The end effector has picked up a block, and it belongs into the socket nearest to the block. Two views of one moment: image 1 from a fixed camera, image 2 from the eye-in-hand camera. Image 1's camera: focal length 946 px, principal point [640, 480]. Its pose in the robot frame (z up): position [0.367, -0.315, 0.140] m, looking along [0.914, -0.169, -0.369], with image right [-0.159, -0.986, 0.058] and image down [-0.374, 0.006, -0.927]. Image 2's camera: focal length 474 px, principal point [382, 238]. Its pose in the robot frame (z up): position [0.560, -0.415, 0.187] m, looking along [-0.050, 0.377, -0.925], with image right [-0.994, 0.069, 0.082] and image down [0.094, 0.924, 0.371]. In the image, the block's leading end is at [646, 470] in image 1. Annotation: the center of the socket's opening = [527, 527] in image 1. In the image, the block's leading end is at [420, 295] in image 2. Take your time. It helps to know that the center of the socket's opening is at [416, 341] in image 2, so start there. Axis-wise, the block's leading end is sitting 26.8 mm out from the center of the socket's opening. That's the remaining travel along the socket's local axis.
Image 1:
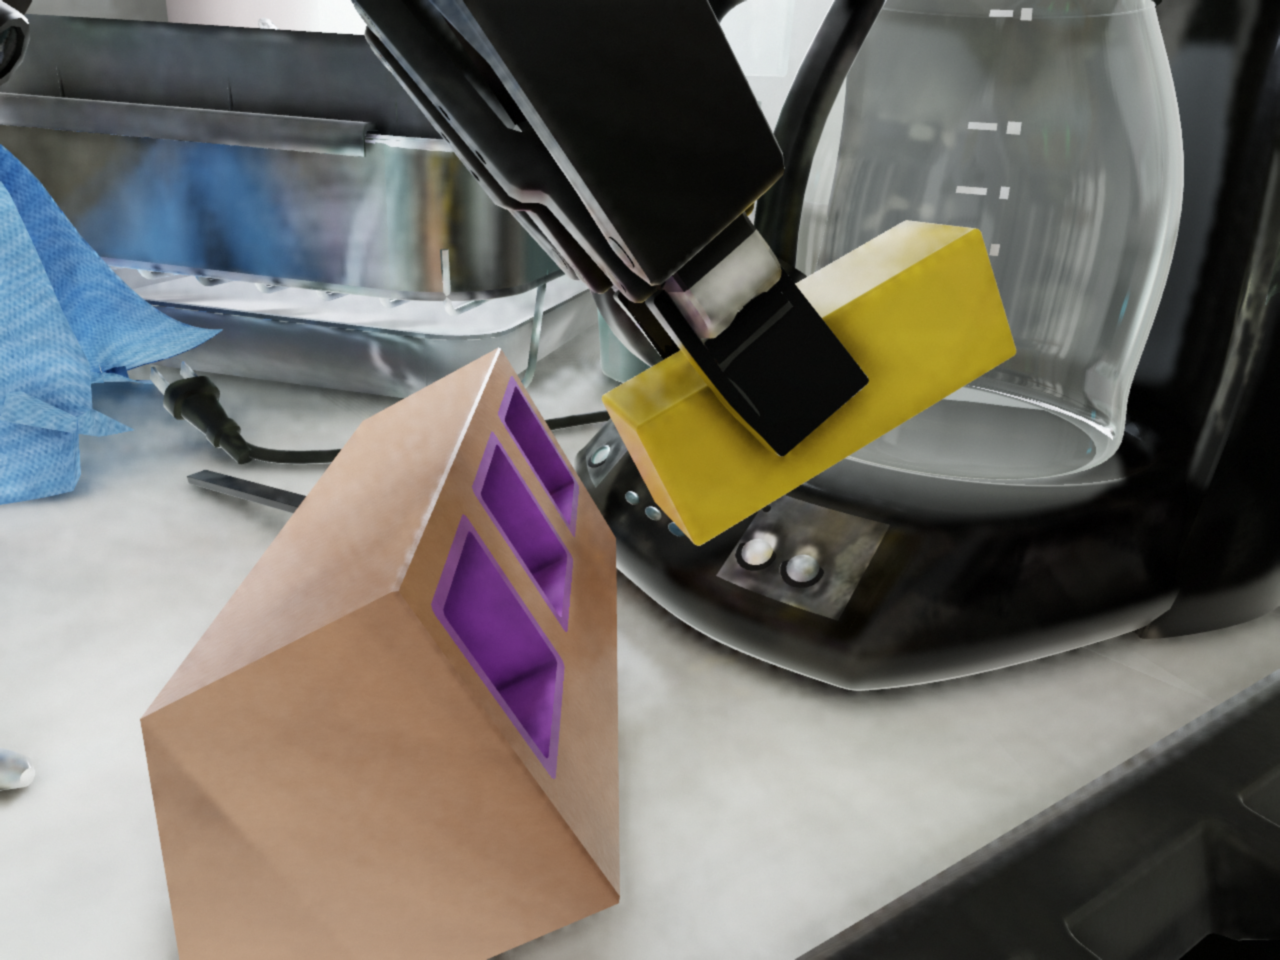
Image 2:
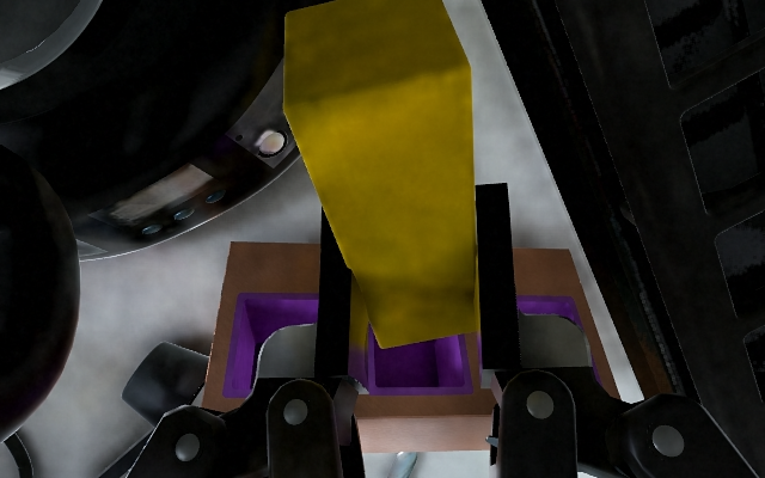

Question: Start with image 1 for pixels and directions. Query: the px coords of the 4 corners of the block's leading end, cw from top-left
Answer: [598, 395], [635, 429], [697, 549], [655, 504]

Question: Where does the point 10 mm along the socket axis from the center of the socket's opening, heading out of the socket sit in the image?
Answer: [570, 506]

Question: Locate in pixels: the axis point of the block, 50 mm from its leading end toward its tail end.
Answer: [850, 350]

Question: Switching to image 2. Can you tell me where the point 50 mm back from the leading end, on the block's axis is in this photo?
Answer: [393, 167]

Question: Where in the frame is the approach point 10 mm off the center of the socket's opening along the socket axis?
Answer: [421, 327]

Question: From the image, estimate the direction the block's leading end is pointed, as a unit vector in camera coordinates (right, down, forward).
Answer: [0.17, 0.61, 0.78]

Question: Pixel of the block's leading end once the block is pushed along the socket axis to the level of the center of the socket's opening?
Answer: [406, 336]

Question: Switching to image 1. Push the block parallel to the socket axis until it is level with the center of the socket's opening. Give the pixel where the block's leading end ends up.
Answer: [533, 527]

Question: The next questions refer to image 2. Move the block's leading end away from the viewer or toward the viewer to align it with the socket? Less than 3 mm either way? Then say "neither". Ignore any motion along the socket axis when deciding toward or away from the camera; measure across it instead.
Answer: neither

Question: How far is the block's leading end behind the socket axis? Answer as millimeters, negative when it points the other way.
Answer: 0.4

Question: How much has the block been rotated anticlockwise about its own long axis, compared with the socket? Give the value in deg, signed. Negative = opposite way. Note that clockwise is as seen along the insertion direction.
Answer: 4

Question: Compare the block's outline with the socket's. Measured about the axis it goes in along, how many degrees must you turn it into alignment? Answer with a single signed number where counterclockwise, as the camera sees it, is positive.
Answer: -4 degrees

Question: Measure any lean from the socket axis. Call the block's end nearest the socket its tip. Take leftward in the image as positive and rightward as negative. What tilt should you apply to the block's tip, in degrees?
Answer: 15°

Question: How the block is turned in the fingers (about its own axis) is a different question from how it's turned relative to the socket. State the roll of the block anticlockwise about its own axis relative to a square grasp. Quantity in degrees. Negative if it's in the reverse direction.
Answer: 9

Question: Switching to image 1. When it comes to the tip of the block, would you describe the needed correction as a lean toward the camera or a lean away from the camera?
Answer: Away

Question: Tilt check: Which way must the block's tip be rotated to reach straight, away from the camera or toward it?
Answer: The tip must be rotated 15° away from the camera.
